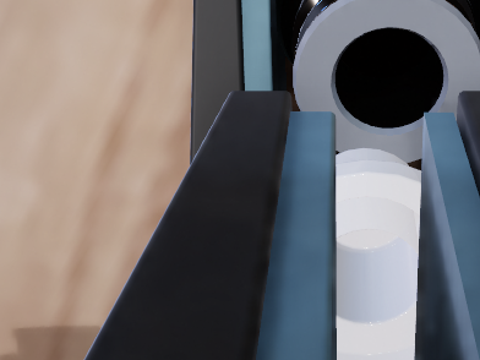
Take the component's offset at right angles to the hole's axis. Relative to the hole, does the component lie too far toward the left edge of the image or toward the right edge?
It lies too far toward the left edge.
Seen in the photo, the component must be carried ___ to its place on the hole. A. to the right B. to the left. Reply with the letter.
A
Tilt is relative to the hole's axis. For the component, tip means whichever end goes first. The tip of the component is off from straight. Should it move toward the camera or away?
toward
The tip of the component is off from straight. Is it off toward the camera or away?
away
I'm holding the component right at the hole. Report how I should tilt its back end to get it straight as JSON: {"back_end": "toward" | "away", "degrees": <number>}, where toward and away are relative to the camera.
{"back_end": "away", "degrees": 4}
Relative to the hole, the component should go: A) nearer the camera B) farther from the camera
A
